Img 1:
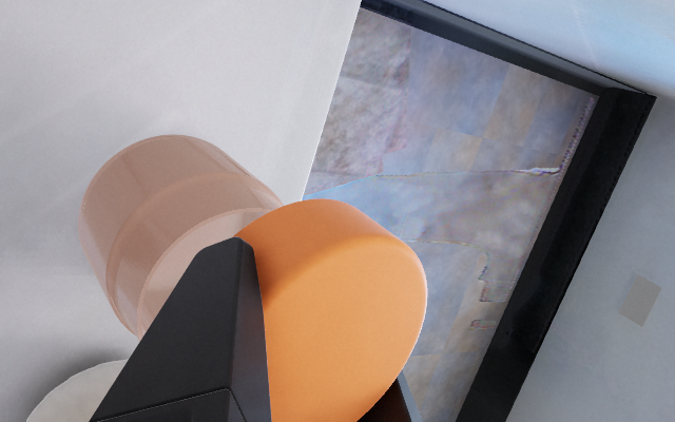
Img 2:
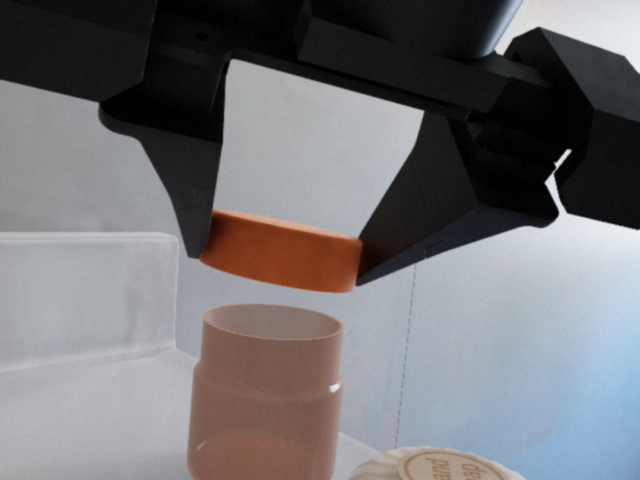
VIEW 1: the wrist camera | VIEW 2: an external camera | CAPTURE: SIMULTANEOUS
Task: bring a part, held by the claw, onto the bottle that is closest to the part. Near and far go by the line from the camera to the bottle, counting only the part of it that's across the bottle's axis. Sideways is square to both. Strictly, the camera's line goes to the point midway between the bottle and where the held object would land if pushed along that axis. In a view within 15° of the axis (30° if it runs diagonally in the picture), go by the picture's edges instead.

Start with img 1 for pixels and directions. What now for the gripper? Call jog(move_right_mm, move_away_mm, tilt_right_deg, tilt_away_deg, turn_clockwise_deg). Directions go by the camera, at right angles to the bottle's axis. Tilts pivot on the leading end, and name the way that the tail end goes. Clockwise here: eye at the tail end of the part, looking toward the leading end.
jog(-7.3, 0.3, -2, -6, 0)
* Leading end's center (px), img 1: (287, 309)
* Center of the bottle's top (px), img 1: (236, 299)
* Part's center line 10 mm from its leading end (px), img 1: (312, 334)
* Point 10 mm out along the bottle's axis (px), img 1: (254, 320)
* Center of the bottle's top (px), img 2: (274, 319)
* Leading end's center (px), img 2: (277, 273)
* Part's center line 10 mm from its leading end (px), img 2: (282, 246)
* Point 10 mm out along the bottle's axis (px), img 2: (276, 291)
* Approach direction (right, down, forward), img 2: [-0.10, 0.99, 0.11]
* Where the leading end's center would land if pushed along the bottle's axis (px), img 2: (273, 314)
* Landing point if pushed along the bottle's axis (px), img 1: (258, 278)
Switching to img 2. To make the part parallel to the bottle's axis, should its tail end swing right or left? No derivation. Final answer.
Left
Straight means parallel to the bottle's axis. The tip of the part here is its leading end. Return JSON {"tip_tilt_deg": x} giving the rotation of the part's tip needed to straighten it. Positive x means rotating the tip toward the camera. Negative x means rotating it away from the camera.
{"tip_tilt_deg": -3}
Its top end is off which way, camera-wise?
Away from the camera.
